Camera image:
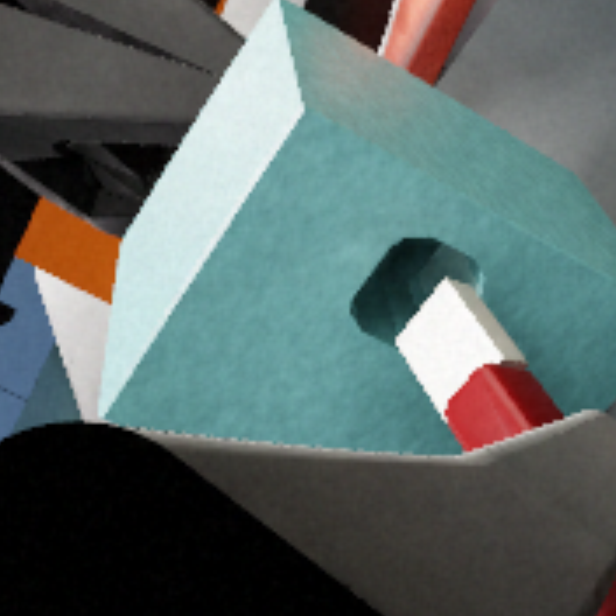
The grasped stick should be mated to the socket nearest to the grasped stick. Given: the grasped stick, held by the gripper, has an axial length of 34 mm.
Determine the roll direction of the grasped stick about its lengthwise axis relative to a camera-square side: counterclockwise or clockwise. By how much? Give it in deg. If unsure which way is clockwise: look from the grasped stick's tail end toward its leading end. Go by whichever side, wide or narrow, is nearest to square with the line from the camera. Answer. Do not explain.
counterclockwise, 28°

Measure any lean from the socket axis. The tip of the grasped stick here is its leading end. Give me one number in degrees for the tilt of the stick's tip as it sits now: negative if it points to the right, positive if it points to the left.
+11°

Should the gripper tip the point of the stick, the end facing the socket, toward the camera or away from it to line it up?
Away from it

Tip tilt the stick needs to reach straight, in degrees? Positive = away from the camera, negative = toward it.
+16°

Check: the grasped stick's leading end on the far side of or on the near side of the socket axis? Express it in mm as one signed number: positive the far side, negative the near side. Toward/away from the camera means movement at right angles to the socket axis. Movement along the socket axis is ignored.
-1

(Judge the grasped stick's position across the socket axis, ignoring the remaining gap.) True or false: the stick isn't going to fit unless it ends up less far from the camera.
False

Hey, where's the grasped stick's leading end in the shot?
x=432, y=312

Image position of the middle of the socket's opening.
x=417, y=296

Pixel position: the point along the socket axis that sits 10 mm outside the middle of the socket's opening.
x=440, y=358

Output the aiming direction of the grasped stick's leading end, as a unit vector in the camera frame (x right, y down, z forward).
[-0.43, -0.53, 0.73]

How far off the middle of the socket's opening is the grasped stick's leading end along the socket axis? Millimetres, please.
4 mm

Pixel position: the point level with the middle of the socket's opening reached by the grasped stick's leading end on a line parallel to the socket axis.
x=423, y=288
